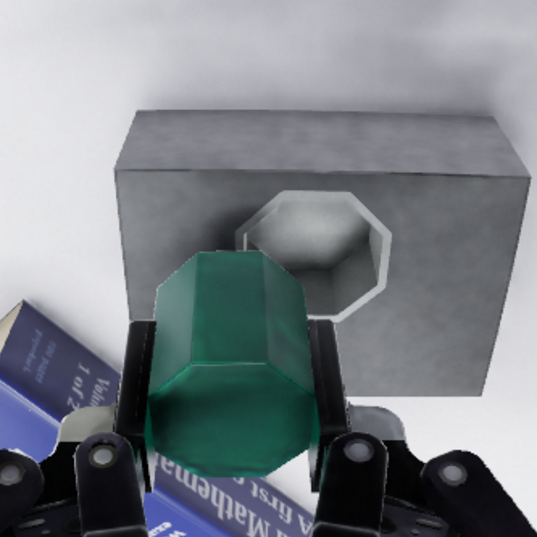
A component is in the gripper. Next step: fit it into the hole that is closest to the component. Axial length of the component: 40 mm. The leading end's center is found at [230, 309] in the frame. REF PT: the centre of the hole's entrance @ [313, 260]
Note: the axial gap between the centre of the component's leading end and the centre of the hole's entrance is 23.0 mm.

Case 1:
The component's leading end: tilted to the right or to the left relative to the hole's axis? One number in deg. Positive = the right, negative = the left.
-3
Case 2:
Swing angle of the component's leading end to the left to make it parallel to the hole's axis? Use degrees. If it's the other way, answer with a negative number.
-3
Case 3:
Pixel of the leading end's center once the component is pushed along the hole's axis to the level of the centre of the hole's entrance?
[234, 260]
